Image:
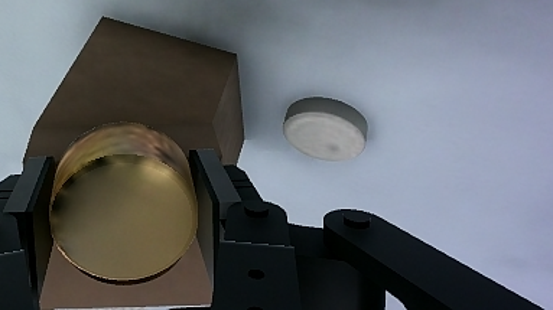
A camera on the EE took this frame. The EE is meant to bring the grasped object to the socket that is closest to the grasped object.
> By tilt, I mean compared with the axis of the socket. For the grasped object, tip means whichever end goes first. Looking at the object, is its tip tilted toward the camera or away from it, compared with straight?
away

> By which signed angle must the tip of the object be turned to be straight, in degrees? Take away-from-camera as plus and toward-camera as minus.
-3°

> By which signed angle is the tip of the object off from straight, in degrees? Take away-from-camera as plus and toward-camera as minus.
+3°

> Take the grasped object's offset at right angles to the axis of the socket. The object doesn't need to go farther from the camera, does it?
Yes, it does.
